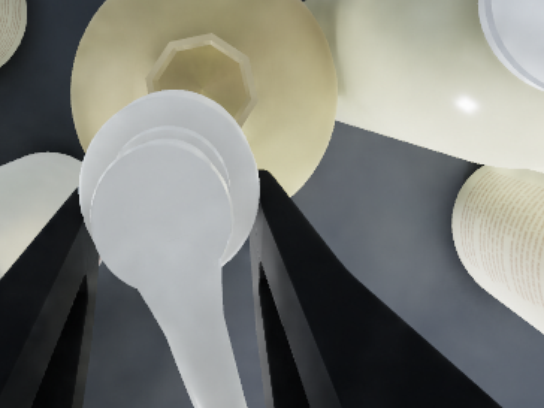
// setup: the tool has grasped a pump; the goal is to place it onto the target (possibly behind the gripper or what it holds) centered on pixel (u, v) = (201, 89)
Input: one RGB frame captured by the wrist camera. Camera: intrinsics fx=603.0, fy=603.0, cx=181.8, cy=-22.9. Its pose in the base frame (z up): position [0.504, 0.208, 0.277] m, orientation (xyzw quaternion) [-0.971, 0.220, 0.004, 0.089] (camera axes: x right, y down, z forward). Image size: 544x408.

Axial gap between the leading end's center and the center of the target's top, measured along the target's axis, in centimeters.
Hard to tell when looking along the axis: probably 0.10 to 1.50 cm. A side view would help.

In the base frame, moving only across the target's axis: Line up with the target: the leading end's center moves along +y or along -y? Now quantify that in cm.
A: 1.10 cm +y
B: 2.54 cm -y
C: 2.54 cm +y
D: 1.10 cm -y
A
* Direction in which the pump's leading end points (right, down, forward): [0.03, 0.16, 0.99]

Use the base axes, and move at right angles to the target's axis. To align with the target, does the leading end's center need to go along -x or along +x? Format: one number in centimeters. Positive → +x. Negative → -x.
1.08

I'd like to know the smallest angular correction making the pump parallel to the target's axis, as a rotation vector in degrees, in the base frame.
[-1, 0, 0]

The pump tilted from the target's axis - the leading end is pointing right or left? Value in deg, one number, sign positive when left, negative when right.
0.9

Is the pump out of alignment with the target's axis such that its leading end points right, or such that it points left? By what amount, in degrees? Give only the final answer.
0.9° left
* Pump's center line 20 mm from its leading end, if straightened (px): (166, 186)

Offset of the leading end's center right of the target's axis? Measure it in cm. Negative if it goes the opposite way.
-0.50

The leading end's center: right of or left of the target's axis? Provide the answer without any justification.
Left
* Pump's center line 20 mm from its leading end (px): (168, 188)

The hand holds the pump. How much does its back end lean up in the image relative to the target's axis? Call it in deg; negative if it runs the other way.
-0.8
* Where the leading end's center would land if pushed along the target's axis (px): (177, 161)
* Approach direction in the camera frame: [0.05, 0.17, 0.98]

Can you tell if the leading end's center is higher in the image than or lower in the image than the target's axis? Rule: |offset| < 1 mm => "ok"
Lower

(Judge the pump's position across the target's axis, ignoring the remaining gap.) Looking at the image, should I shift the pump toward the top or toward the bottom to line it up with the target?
Shift it toward the top of the image.
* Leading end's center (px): (174, 168)

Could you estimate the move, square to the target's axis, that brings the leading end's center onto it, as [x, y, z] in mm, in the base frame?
[10.8, 11.0, 0.0]
